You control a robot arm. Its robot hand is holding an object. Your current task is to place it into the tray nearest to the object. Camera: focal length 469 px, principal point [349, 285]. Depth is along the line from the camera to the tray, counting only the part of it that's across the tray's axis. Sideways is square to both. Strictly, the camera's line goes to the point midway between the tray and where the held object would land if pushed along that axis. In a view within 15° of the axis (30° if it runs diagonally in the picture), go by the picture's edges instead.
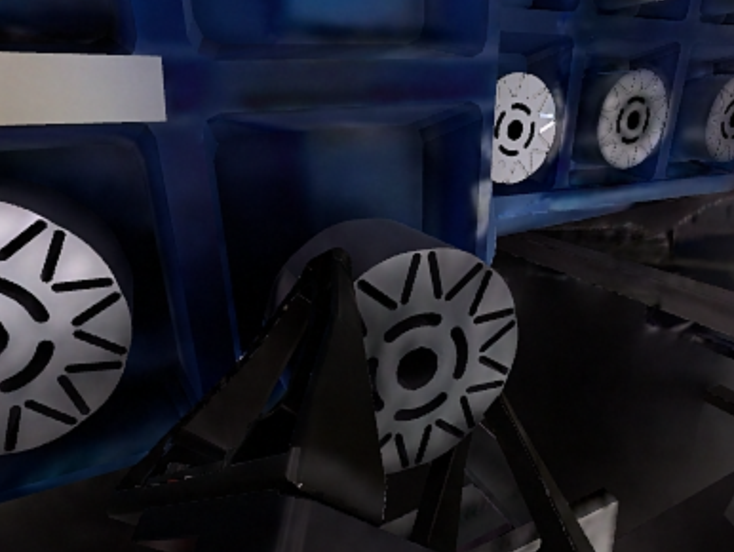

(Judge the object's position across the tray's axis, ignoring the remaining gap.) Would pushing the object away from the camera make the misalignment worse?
Yes
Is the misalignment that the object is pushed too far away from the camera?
Yes
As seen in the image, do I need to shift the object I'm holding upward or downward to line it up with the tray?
upward
